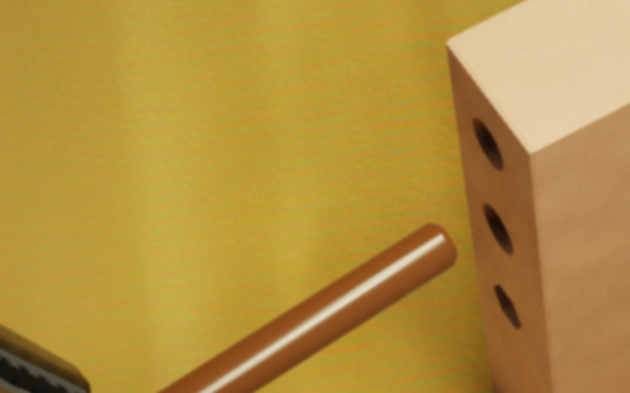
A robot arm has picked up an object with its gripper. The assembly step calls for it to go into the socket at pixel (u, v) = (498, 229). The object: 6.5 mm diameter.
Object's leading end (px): [446, 240]
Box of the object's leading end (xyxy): [430, 218, 461, 262]
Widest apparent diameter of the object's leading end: 51 px
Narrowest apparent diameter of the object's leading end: 14 px
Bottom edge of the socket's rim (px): [512, 255]
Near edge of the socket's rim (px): [504, 226]
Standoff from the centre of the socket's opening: 8.4 mm
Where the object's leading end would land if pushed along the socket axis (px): [502, 211]
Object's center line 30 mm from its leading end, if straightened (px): [238, 348]
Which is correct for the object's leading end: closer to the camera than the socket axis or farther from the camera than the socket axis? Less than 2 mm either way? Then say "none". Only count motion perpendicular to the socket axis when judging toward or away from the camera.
Closer
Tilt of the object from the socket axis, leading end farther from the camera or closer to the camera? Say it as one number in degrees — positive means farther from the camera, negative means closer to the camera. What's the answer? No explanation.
4
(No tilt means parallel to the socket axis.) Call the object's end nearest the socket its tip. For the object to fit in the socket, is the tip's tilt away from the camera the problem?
Yes
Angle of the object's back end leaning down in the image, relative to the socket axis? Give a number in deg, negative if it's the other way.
5
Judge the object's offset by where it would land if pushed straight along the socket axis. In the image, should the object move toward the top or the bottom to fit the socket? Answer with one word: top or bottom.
bottom
